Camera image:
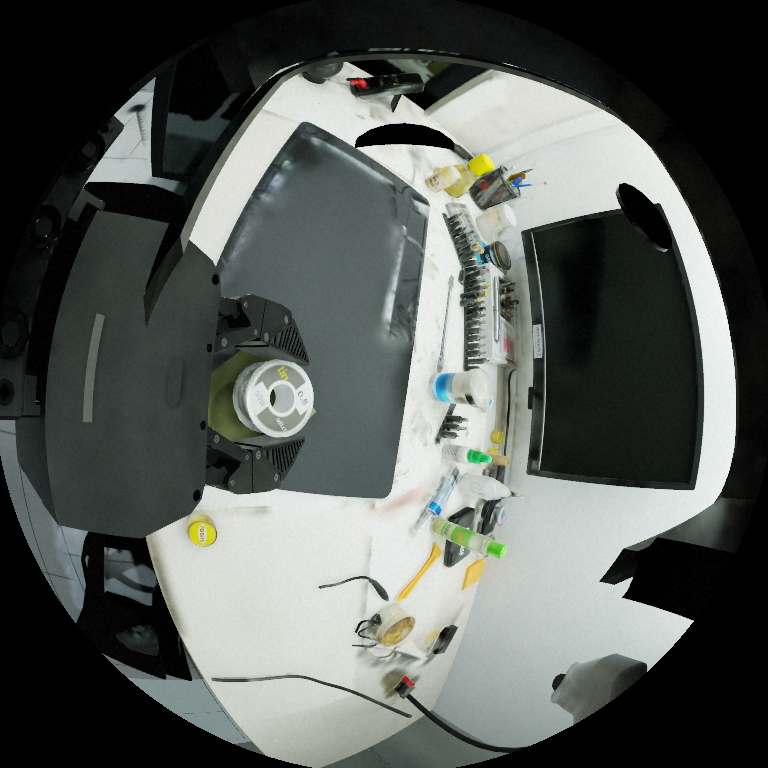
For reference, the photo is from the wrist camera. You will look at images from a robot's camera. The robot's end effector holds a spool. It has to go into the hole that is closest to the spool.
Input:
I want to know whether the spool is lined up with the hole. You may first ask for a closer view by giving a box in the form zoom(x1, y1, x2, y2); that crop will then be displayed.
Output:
zoom(160, 280, 360, 480)
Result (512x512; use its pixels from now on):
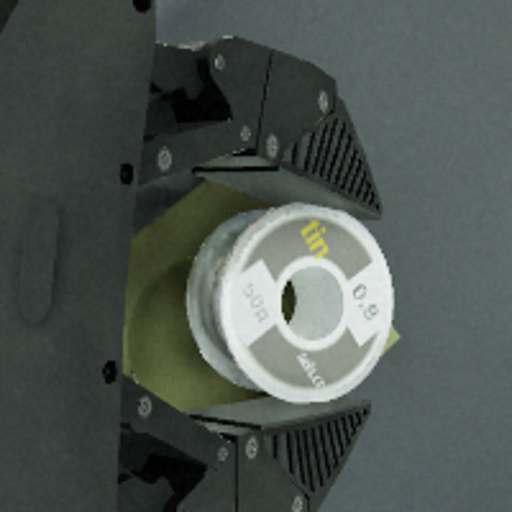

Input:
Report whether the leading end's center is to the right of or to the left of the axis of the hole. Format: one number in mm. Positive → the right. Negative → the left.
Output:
16.6

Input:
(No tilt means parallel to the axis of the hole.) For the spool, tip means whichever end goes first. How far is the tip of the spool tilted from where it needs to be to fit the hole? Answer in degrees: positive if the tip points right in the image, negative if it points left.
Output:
-13°

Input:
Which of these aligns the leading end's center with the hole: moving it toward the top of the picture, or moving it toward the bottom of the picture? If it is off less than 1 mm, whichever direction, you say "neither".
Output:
down

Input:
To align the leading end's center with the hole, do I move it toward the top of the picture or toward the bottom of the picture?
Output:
down

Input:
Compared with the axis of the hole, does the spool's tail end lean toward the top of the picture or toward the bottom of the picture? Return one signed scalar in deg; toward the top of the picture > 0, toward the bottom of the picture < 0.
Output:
-1

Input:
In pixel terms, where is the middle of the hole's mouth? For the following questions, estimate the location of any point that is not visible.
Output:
(214, 345)

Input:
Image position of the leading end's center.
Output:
(267, 300)

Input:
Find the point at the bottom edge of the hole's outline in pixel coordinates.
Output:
(218, 435)

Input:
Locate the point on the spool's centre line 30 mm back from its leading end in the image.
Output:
(313, 305)

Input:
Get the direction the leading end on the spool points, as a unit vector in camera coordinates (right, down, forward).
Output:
[-0.78, -0.01, 0.62]

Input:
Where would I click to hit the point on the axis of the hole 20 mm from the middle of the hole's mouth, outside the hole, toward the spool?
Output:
(224, 351)

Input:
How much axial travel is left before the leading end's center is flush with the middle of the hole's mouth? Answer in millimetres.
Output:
Can't tell exactly when looking along the axis: roughly 0 to 11 mm. A look from the side would settle it.

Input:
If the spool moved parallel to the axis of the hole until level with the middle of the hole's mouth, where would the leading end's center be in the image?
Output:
(262, 299)

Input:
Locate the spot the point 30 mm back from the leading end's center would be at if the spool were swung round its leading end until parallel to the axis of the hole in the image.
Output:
(291, 303)
